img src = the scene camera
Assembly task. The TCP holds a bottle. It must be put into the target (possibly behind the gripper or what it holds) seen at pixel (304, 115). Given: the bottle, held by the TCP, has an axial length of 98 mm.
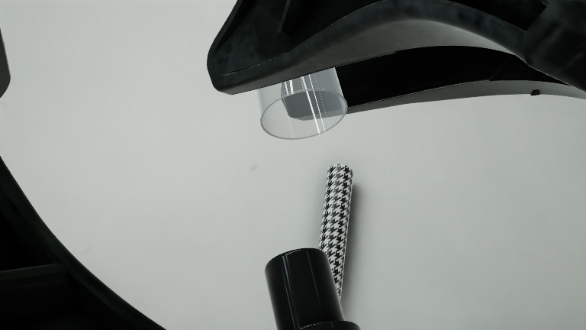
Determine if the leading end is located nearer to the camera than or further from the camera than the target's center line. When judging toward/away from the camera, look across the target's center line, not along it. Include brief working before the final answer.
Leading end at (295, 260), target at (304, 115)
Gap along the axis ≈ 34.1 mm
Pushed straight in, it lands at (270, 144)
Its miss has a component of 20.3 px further from the camera
Scale that way ≈ 2.02 px/mm
Offset = 20.3 / 2.02 = 10.0 mm
Answer: further

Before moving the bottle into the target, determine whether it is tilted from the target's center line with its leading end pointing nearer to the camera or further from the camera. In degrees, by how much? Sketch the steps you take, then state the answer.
If it were straight, the bottle would be seen about 66° from end-on
It's seen about 67° from end-on
Its back end leans 67 - 66 = 1° further from the camera, so its leading end points nearer to the camera
Answer: 1° nearer

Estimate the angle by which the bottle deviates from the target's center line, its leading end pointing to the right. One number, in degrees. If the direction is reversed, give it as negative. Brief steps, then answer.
Leading end at (295, 260)
10 mm back along its center line: (304, 297)
If it were straight, that would be at (303, 298)
The difference has a component of 1.1 px to the right
At about 4.15 px/mm, that's 1.1 / 4.15 = 0.3 mm
Its back end leans asin(0.3 / 10) = 2° that way, so its leading end points to the left
Answer: -2
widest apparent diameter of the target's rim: 85 px
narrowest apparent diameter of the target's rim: 45 px
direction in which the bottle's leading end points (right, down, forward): [-0.22, -0.85, 0.48]
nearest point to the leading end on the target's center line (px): (332, 234)
